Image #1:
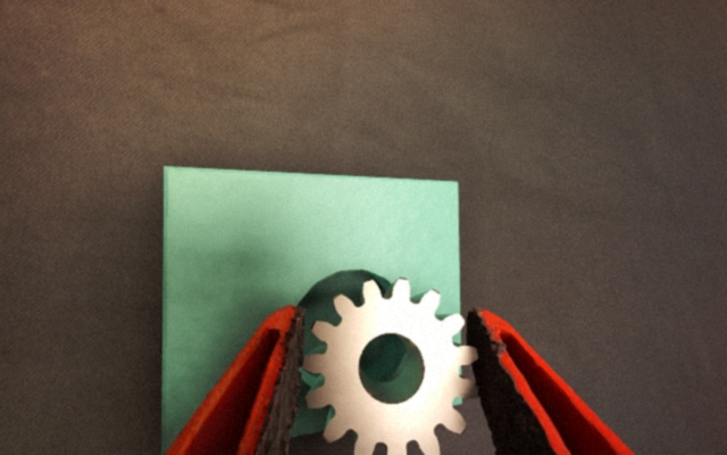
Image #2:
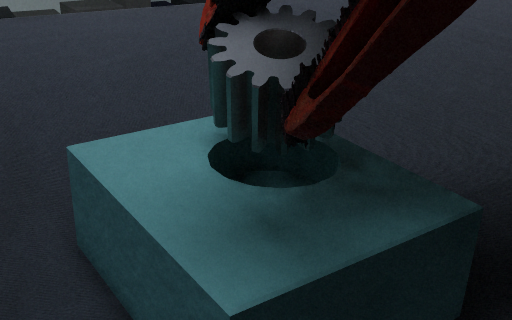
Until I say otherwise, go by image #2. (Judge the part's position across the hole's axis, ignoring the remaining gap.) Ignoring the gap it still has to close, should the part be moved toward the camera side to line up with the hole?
Yes

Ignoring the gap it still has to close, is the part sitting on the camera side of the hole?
No

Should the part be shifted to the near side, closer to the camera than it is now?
Yes

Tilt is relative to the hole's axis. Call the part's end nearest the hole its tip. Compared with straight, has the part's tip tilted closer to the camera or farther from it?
Farther from the camera.

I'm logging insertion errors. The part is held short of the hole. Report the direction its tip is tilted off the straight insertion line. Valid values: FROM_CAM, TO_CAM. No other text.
FROM_CAM

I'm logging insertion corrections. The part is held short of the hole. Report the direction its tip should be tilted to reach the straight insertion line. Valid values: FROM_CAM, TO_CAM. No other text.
TO_CAM
